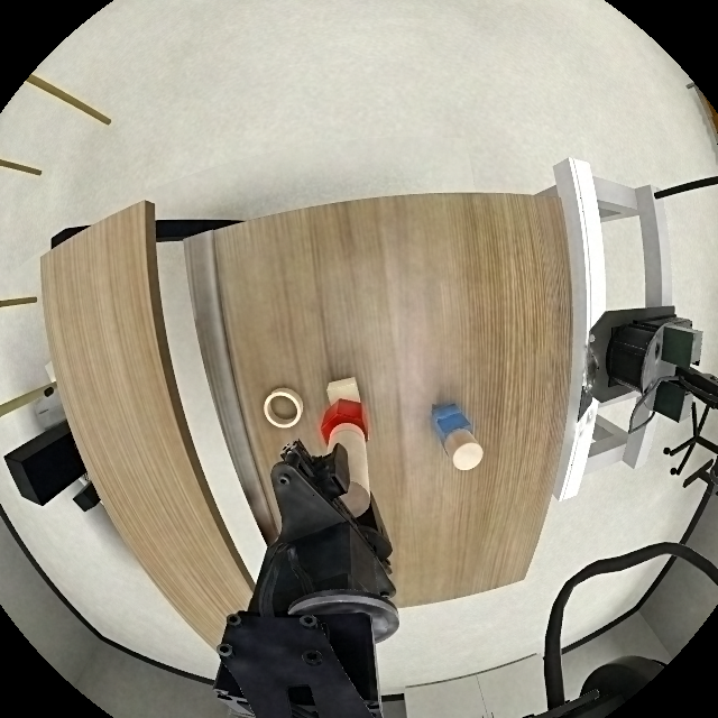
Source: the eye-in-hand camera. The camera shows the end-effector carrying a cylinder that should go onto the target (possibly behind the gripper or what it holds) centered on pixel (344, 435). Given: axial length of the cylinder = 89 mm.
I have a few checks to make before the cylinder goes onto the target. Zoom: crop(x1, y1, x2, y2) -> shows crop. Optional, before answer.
crop(270, 380, 450, 560)
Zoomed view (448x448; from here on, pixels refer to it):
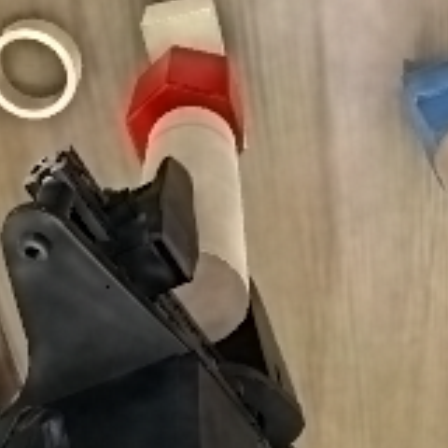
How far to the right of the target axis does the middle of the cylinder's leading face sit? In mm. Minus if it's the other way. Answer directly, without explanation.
3
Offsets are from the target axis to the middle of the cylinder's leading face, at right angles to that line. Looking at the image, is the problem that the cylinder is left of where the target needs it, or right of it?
It's right of it.
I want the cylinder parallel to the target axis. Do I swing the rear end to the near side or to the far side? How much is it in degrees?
far side, 4°
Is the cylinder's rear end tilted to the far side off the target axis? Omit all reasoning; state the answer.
no
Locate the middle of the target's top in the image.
(185, 136)
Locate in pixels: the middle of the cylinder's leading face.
(192, 146)
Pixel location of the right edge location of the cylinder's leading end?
(236, 149)
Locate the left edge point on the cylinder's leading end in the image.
(148, 143)
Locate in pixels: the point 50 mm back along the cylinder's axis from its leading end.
(188, 218)
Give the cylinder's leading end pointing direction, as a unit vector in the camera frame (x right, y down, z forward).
[-0.01, -0.15, 0.99]
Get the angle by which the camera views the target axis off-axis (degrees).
27°
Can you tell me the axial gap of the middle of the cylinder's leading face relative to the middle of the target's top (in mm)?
7 mm
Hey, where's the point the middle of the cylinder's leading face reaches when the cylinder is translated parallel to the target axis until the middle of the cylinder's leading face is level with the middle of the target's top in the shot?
(192, 136)
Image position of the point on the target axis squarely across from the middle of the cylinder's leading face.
(184, 146)
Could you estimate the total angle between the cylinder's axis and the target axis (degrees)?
4°
